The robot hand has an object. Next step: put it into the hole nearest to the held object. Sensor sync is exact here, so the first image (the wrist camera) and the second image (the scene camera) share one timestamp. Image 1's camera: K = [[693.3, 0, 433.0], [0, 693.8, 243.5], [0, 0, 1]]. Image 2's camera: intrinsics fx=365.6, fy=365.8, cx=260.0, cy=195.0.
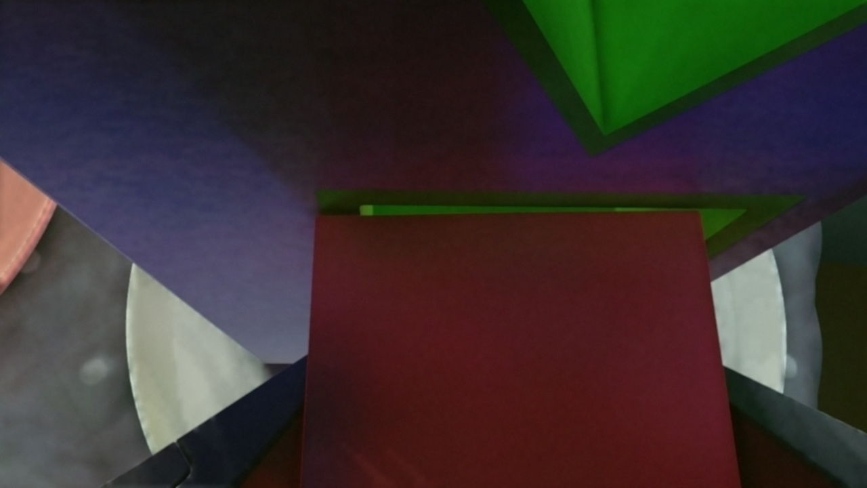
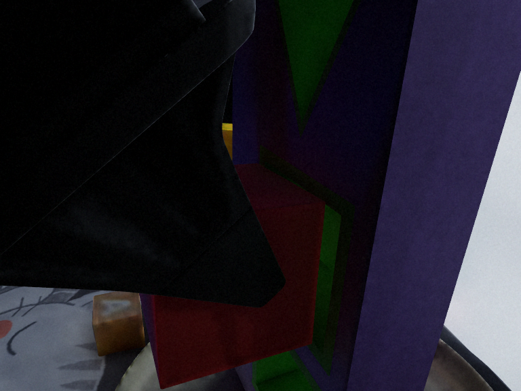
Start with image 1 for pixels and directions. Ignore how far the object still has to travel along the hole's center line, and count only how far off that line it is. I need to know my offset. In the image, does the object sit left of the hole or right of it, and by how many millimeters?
Left of it, 4 mm

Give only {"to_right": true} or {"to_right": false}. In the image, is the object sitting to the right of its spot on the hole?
{"to_right": false}

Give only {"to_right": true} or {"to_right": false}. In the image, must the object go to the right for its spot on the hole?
{"to_right": true}

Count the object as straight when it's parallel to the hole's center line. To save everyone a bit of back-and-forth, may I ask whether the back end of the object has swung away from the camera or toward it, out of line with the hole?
Toward

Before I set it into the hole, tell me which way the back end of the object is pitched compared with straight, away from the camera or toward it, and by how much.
Toward the camera by 2°

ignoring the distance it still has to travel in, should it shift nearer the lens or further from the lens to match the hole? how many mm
further from the lens, 1 mm
